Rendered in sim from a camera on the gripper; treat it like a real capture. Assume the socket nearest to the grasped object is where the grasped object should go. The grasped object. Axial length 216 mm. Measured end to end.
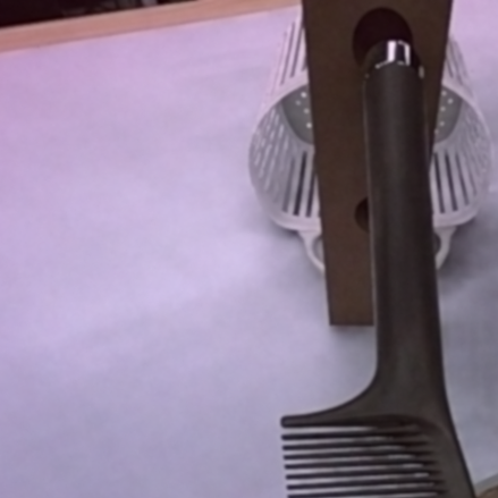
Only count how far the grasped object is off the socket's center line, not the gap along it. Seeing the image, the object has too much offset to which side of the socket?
The right
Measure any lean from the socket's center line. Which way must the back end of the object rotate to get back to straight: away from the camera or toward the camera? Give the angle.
Toward the camera, 16.2°
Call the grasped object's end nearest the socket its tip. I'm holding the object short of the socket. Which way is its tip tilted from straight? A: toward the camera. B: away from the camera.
A
